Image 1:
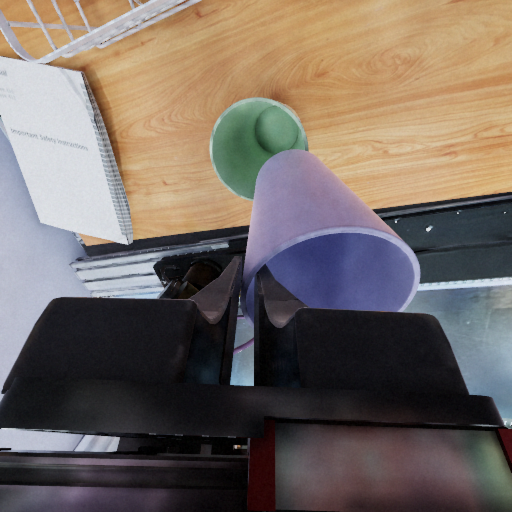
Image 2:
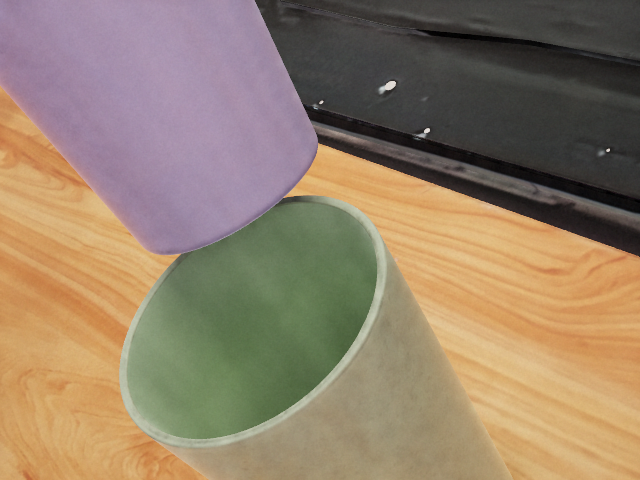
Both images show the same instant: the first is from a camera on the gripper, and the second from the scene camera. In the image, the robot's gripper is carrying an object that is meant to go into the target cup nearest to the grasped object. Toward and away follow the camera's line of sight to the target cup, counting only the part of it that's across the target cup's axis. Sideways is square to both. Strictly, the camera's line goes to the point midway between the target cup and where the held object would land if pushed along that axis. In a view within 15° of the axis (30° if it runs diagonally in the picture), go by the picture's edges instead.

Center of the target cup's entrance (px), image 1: (257, 155)
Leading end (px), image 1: (291, 184)
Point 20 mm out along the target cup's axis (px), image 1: (252, 161)
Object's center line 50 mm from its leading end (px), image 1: (300, 215)
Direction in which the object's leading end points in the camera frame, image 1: [-0.04, -0.65, 0.76]
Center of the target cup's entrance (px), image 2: (247, 313)
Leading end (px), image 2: (231, 193)
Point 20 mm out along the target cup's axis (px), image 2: (210, 271)
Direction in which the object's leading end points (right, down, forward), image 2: [0.49, 0.77, 0.41]
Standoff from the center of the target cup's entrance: 13 mm
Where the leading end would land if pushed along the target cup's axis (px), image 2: (253, 220)
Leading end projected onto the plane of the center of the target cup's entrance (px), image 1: (292, 179)
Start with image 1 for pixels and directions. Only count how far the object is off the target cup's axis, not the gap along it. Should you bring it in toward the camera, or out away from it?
In toward the camera
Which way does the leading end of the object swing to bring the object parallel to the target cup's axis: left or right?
Right
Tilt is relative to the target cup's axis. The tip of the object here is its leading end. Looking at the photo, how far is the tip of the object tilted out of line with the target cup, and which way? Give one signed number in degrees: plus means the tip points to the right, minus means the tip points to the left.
-15°
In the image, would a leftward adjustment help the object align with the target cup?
Yes
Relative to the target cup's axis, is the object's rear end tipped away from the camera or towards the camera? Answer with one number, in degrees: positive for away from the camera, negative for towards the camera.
0
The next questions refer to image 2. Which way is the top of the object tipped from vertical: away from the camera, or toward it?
away
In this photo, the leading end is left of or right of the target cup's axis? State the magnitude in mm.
Right, 19 mm
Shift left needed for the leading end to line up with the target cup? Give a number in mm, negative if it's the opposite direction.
19
